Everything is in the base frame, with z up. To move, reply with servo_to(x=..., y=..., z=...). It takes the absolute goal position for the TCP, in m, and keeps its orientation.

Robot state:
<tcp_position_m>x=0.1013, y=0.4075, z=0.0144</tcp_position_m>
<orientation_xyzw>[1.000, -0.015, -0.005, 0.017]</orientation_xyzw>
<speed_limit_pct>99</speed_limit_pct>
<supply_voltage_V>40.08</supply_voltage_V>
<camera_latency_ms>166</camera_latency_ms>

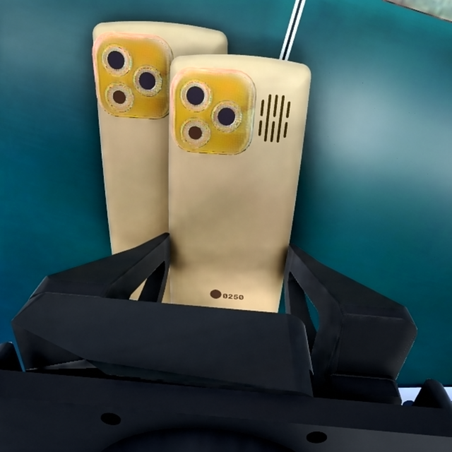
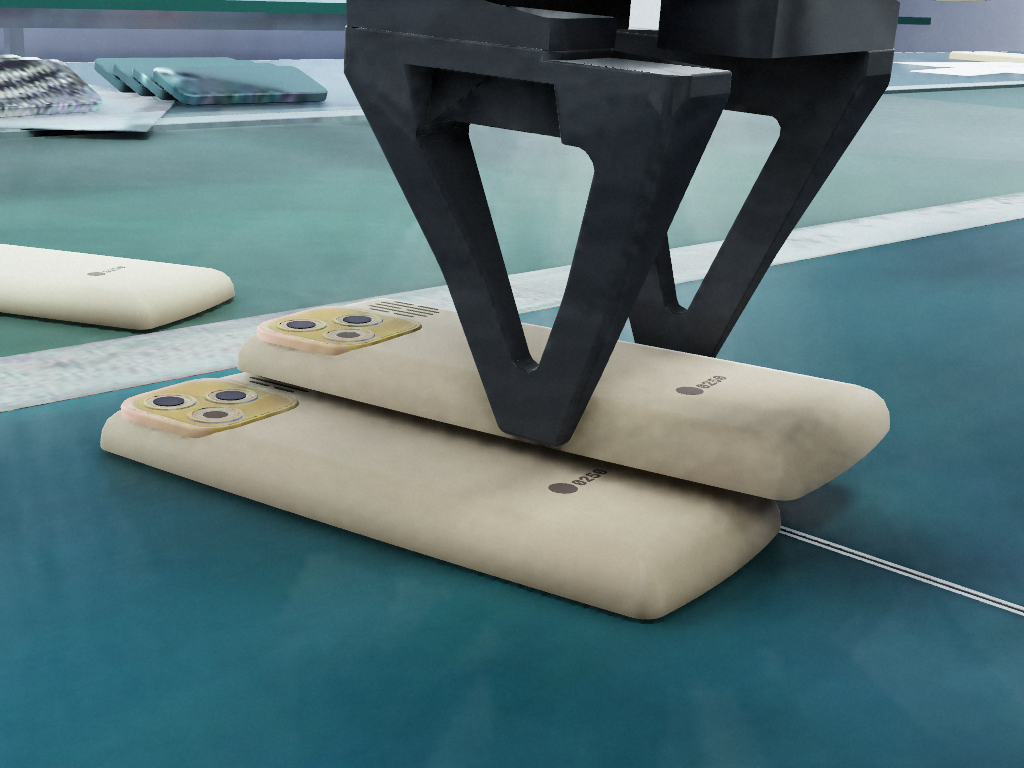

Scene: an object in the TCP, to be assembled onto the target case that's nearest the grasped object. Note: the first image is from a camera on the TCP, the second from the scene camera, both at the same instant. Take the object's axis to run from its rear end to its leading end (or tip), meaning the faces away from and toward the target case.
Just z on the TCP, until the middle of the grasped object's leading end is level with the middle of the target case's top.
servo_to(x=0.1013, y=0.4075, z=0.0110)
